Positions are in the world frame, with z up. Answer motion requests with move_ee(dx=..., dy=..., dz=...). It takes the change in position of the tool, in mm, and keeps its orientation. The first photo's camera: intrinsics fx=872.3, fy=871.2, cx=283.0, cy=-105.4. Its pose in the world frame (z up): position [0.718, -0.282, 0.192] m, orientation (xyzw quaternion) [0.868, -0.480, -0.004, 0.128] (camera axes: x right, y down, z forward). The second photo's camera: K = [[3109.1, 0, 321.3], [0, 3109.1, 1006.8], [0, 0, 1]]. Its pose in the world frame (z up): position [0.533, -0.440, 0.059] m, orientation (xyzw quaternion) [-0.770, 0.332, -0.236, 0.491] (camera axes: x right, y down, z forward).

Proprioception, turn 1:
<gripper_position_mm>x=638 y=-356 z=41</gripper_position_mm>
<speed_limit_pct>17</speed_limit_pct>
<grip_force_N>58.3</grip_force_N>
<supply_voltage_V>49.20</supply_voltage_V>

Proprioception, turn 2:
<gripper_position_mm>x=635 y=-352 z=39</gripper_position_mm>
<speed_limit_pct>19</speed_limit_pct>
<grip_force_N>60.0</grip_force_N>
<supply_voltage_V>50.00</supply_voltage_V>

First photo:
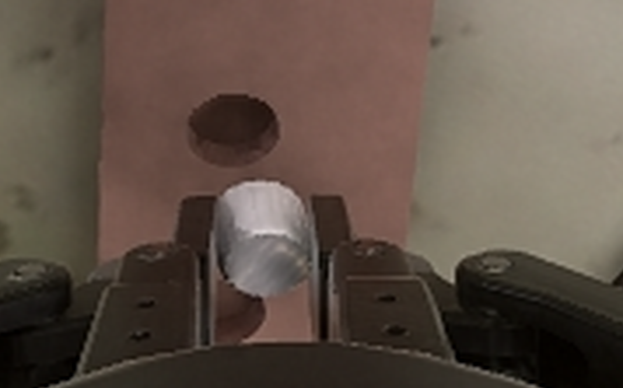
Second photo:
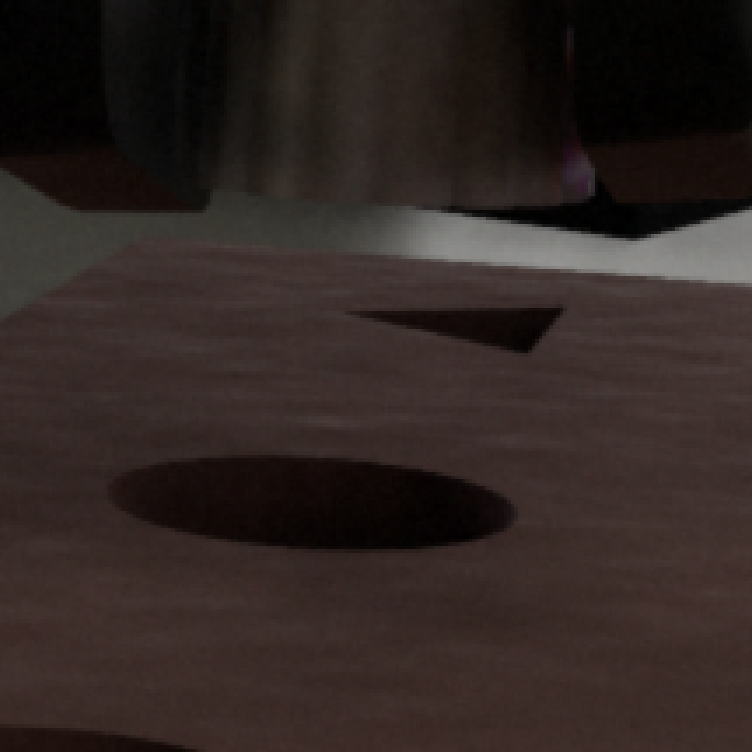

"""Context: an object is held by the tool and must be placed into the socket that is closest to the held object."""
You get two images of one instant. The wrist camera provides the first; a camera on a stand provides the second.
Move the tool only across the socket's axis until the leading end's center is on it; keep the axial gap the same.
move_ee(dx=6, dy=9, dz=0)

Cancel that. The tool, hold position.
move_ee(dx=0, dy=0, dz=0)
